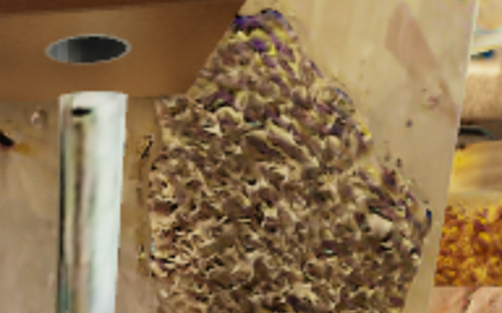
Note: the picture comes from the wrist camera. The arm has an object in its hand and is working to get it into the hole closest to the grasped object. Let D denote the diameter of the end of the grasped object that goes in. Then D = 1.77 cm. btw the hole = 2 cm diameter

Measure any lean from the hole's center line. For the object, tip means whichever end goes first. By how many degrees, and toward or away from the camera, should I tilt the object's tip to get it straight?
6.3 degrees, away from the camera.

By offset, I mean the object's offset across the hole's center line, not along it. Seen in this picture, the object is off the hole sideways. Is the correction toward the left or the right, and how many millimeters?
Toward the left, 1.7 mm

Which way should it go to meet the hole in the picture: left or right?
Left

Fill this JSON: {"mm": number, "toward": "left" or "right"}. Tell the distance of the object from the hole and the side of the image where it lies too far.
{"mm": 1.7, "toward": "right"}
